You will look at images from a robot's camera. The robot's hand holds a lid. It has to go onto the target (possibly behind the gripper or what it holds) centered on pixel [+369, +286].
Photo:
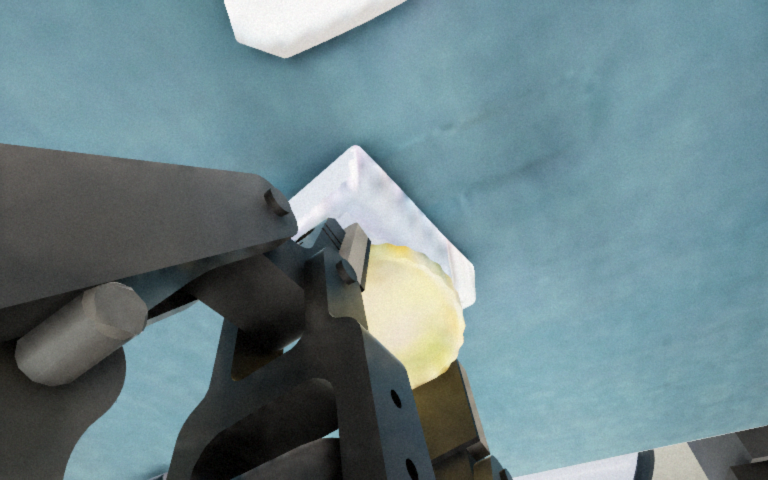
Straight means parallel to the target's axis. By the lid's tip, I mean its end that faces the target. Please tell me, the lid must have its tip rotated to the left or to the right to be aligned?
To the left.
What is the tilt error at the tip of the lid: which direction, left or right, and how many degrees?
Right, 6°
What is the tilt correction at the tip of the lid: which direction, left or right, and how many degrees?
Left, 6°
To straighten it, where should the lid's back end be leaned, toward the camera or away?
It should be leaned away from the camera.
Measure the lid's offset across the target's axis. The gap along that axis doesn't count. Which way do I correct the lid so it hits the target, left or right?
left
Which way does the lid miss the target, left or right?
right
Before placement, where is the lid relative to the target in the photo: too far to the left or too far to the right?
It's too far to the right.
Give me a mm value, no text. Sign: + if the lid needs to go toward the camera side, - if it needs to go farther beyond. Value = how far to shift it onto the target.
-7.9
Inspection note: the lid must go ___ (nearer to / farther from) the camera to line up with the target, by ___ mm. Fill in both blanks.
Farther from, 7.9 mm
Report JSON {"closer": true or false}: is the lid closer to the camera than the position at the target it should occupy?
{"closer": true}
